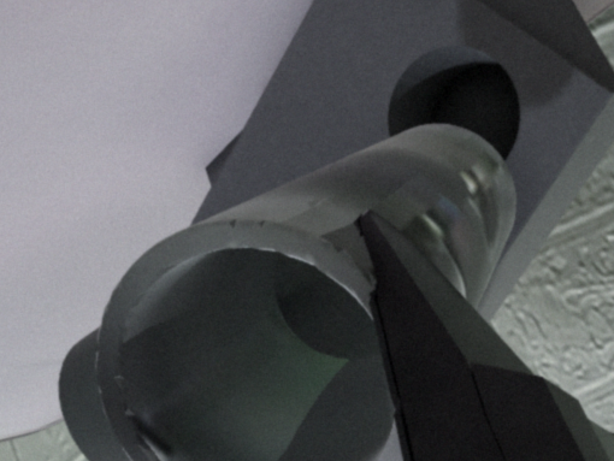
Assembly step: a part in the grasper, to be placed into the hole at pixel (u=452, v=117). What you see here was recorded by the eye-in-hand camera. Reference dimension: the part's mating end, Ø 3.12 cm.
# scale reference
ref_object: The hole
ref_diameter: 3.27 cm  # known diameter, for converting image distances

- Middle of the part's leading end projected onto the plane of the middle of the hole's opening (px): (484, 203)
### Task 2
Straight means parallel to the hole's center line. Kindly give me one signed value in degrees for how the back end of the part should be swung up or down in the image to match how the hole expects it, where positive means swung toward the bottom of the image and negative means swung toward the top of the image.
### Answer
-8°
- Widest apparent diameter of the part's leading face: 155 px
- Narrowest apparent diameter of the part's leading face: 149 px
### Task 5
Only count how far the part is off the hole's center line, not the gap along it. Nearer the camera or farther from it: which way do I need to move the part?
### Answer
Farther from it.
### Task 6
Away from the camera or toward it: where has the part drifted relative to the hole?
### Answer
Toward it
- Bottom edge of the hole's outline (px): (441, 187)
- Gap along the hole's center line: 30.2 mm
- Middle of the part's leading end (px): (439, 201)
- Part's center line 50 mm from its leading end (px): (387, 254)
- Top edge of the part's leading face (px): (450, 124)
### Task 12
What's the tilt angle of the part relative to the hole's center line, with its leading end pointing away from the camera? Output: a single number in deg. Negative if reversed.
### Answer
13
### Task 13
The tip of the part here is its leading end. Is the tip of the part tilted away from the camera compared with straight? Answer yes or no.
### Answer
yes
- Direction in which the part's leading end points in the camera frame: [0.12, -0.29, 0.95]
